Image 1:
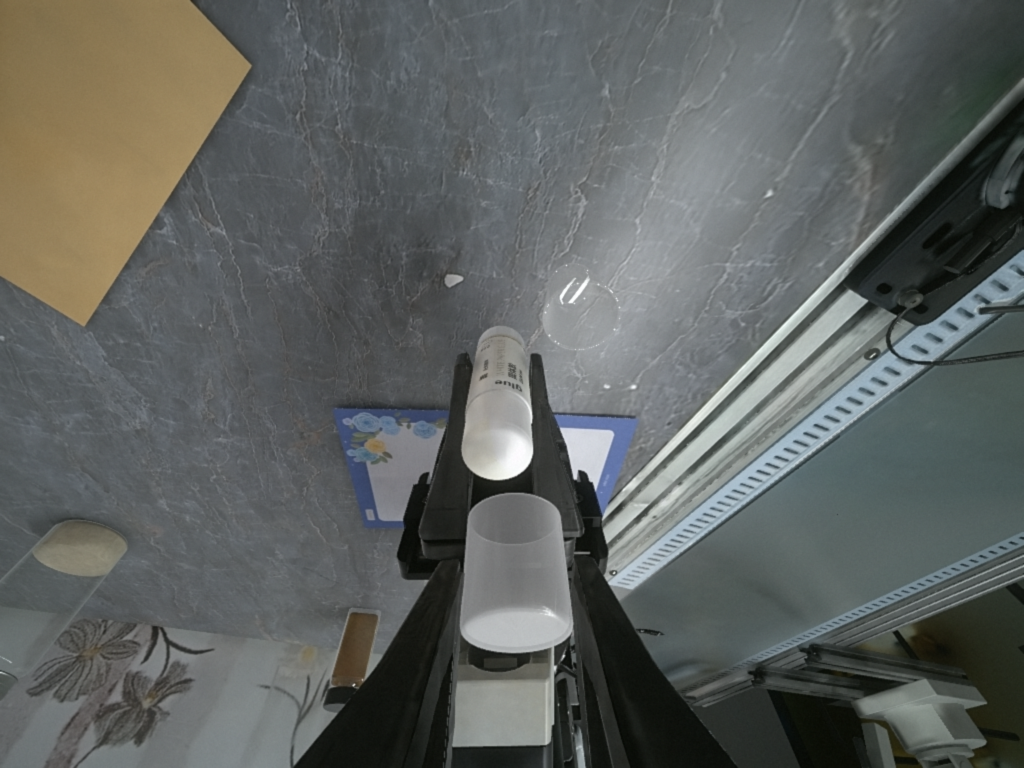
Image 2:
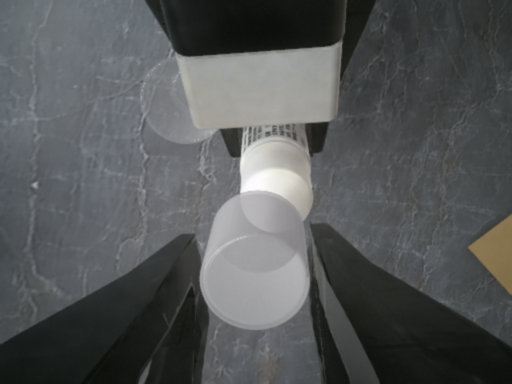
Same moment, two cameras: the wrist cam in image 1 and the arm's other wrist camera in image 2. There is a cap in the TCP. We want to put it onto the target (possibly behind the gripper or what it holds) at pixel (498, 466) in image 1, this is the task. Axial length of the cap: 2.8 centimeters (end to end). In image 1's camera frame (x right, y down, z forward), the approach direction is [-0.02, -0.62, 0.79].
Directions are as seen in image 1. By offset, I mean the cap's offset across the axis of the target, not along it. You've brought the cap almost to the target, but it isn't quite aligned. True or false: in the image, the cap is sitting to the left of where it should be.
False
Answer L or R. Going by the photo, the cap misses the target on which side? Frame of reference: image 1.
R
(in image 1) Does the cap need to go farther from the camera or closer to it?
Farther from the camera, by 2 mm.
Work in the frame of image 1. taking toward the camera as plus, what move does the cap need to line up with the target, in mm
-2 mm
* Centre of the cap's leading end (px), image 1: [514, 520]
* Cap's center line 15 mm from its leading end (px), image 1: [515, 575]
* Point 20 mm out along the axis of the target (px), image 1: [498, 521]
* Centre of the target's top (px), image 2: [274, 199]
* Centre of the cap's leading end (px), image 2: [258, 233]
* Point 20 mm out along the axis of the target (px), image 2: [274, 225]
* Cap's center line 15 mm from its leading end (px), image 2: [256, 258]
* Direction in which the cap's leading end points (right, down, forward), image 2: [0.03, -0.34, 0.94]
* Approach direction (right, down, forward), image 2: [0.04, -0.35, 0.94]
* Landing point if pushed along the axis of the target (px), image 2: [260, 205]
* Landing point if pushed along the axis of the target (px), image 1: [512, 462]
